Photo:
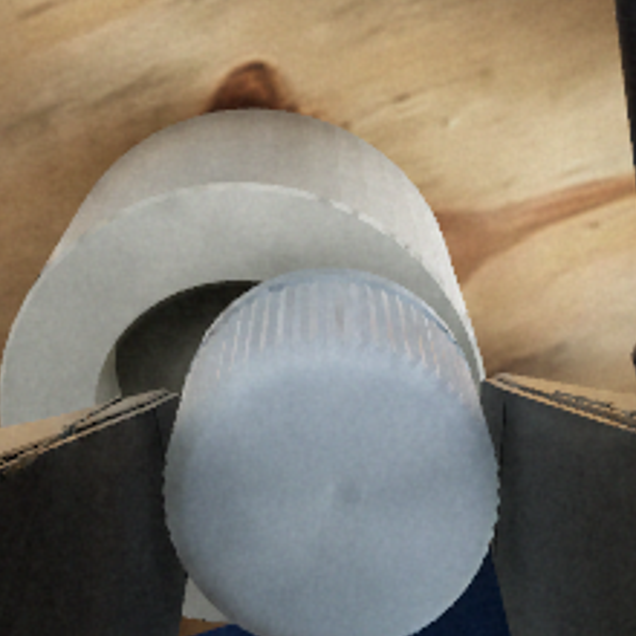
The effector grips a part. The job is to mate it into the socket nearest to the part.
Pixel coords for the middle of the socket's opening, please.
[241, 418]
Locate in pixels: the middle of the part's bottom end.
[328, 405]
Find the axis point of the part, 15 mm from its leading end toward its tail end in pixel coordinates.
[329, 466]
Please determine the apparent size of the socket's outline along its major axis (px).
297
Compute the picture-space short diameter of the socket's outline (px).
266
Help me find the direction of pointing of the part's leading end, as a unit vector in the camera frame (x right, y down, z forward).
[0.03, -0.18, 0.98]
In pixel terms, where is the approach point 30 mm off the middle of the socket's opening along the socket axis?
[222, 585]
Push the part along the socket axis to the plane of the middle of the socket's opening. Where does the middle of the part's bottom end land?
[328, 394]
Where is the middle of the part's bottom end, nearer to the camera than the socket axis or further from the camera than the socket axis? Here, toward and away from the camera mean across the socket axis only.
Nearer
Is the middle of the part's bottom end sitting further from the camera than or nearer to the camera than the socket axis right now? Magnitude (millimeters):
3.5 mm nearer
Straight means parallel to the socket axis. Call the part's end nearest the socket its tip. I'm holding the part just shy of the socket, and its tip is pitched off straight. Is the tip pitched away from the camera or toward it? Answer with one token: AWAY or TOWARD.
AWAY
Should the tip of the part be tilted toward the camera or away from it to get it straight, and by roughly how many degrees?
Toward the camera, 5.1°
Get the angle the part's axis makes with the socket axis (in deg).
5.2
